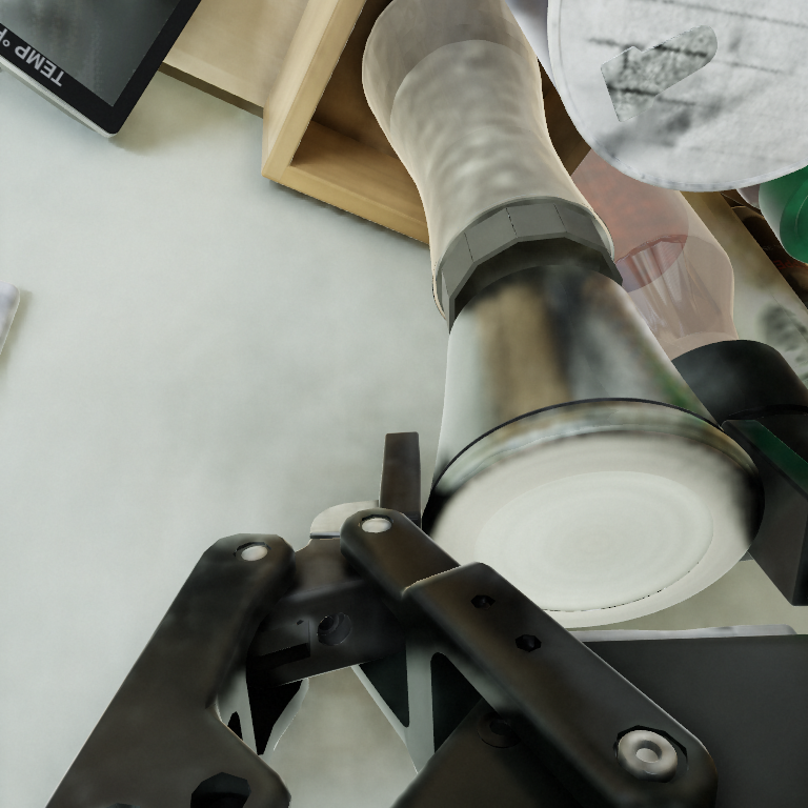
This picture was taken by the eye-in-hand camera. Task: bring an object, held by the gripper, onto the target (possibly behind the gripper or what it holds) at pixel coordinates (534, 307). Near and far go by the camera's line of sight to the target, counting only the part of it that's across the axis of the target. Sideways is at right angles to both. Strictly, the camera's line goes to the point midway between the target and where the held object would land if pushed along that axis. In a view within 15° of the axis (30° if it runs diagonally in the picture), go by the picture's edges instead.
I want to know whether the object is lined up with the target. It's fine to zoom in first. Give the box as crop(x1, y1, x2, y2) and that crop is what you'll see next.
crop(250, 170, 720, 640)
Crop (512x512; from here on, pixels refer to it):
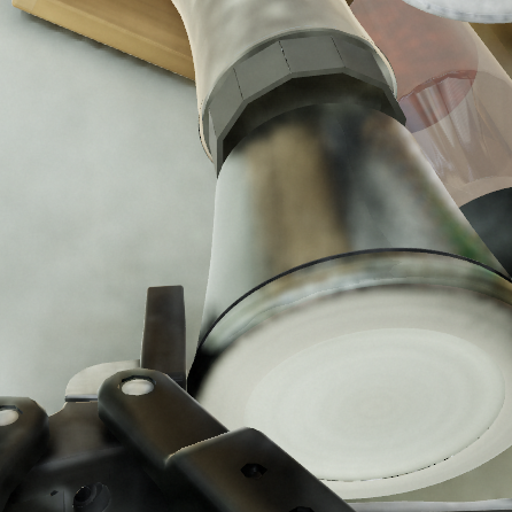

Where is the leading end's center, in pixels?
[319, 190]

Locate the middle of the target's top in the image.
[310, 149]

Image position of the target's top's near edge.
[284, 75]

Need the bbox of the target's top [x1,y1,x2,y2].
[216, 67, 404, 218]

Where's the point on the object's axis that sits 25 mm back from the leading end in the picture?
[337, 267]

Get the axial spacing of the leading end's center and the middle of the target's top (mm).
5

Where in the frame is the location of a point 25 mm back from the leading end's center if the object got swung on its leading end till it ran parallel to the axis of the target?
[347, 271]

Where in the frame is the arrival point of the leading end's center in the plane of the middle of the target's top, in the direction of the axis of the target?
[313, 175]

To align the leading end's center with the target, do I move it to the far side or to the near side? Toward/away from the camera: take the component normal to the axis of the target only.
near side

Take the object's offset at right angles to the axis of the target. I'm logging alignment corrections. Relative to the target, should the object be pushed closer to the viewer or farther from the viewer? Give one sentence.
It should be pushed closer to the viewer.

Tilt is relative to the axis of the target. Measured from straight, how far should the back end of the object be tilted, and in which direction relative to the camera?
5°, away from the camera

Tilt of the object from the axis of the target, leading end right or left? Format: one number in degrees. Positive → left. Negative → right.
-4

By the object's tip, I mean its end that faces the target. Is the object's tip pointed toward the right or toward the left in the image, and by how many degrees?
Toward the right, 4°
